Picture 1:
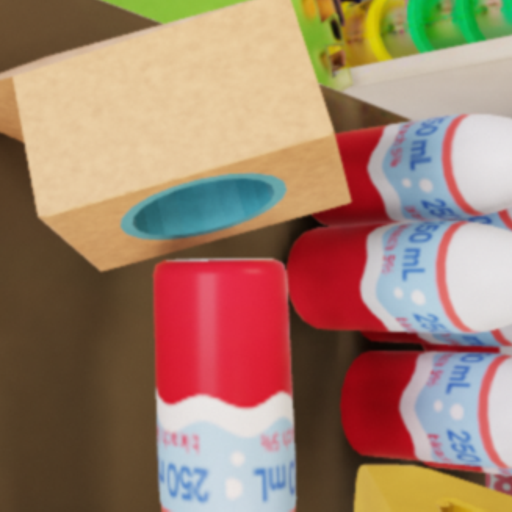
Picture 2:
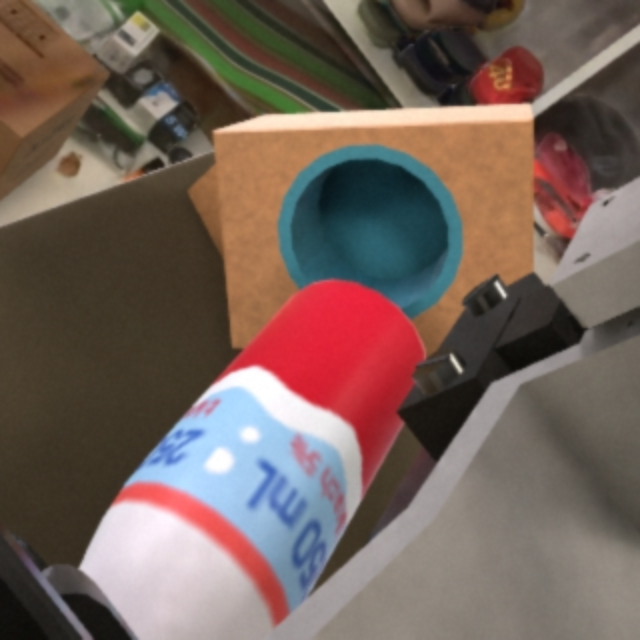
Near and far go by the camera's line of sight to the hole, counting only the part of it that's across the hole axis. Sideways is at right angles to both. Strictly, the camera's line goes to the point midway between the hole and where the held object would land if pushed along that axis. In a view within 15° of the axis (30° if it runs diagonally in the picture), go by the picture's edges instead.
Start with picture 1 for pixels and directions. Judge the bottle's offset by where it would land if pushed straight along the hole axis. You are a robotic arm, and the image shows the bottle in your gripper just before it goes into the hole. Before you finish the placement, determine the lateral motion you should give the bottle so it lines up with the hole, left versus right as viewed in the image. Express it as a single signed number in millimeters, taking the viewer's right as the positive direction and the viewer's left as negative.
-1 mm
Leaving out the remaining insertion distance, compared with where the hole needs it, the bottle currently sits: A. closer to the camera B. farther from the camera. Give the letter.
B
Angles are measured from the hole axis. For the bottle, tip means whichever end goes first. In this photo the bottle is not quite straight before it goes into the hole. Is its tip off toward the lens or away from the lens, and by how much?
Toward the lens, 16.9°
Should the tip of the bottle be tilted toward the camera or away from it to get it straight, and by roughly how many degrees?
Away from the camera, 16.9°
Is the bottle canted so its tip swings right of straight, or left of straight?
Right
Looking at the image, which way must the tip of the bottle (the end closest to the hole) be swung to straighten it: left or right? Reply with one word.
left
